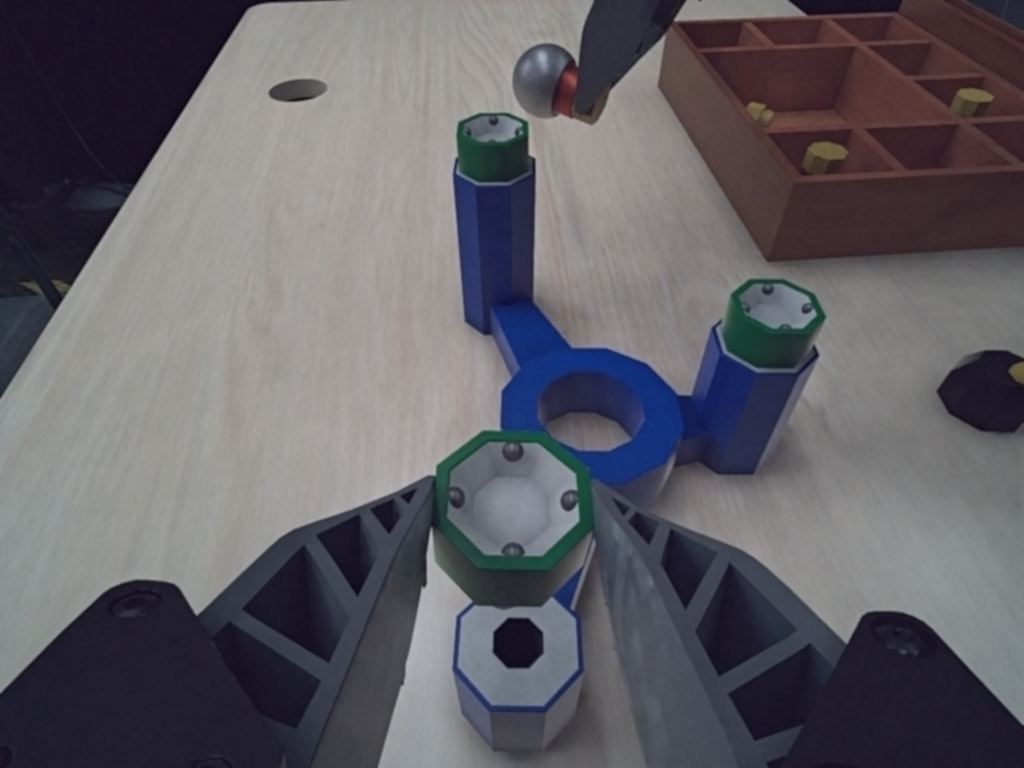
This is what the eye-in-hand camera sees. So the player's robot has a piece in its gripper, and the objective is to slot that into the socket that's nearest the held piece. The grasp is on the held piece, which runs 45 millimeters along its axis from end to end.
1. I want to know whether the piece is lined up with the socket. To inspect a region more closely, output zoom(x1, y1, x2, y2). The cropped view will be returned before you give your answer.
zoom(340, 430, 600, 690)
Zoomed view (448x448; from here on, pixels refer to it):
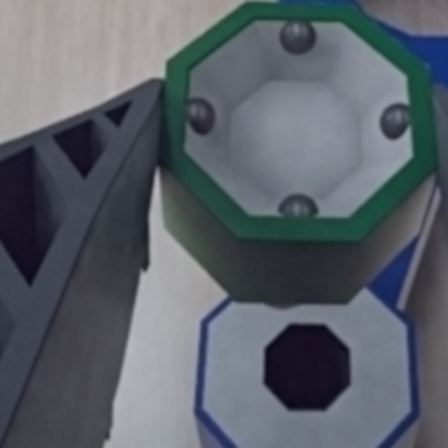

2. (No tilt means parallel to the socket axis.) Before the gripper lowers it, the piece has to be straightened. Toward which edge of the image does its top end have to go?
Left

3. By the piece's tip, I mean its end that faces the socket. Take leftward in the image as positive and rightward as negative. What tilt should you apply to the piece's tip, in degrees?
-3°

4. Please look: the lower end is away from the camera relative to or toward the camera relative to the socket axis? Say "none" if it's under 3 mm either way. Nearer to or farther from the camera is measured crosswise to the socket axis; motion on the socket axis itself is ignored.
none

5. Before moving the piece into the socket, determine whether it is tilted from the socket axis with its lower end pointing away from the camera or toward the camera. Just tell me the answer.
Away

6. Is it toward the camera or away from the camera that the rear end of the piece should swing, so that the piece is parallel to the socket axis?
Away

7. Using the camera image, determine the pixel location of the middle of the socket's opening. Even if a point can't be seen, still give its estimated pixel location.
[306, 366]

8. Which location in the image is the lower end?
[282, 276]

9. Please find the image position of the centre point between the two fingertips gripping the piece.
[295, 146]

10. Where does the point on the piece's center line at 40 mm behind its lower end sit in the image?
[296, 133]

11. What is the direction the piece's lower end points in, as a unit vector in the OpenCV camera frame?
[-0.05, 0.65, 0.76]

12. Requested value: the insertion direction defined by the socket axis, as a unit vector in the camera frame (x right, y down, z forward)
[0.01, 0.69, 0.73]

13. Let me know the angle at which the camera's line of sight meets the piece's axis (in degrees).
23°

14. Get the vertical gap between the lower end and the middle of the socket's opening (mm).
33.1 mm

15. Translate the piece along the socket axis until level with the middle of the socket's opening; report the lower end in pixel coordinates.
[285, 367]

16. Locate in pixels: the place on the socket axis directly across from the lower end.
[306, 274]

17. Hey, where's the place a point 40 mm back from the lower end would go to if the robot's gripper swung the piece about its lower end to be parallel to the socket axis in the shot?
[276, 119]

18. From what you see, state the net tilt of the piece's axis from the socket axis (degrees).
4°
